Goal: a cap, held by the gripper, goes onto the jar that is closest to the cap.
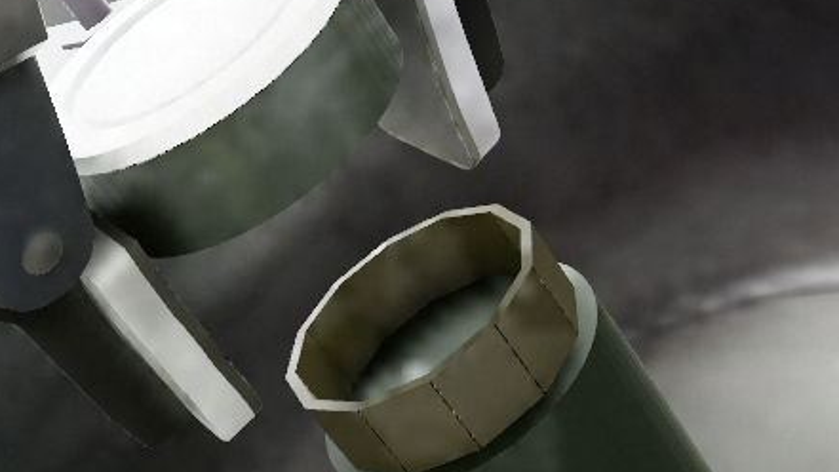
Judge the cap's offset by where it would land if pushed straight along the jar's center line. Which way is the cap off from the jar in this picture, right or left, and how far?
Left, 2.2 mm
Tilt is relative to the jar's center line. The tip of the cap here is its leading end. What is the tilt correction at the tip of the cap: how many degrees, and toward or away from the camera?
8° toward the camera
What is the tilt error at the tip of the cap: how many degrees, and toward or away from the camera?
8° away from the camera
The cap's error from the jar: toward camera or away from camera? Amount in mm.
Away from camera, 1.2 mm.
